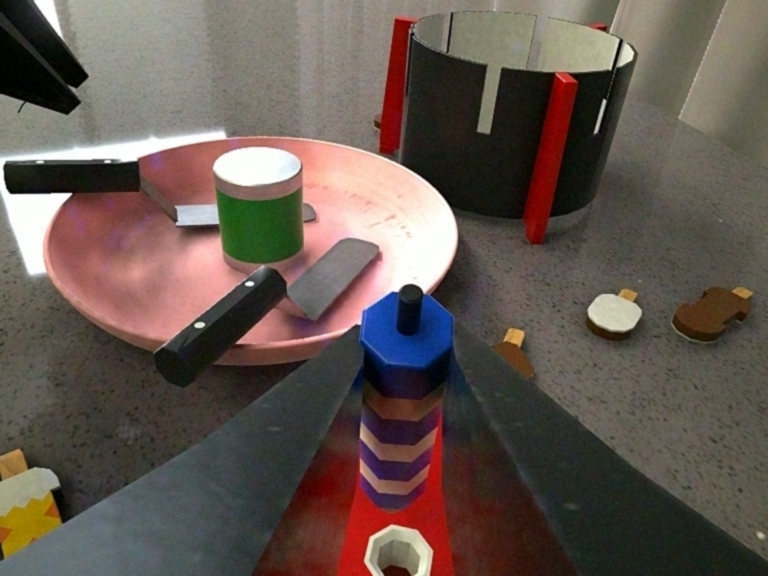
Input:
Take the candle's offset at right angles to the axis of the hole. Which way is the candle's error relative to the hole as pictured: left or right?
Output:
Left
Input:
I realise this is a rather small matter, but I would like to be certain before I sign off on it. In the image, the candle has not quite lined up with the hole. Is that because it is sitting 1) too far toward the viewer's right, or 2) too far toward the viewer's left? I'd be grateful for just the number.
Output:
2
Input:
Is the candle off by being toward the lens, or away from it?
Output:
Away from the lens, 3.8 mm.
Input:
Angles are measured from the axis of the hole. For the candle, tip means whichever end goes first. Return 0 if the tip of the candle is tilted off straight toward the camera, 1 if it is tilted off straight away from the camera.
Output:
1
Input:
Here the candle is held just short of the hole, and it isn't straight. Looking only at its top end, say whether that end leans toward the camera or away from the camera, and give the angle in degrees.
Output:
Toward the camera, 15°
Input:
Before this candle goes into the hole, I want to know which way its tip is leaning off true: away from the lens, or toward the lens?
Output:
Away from the lens
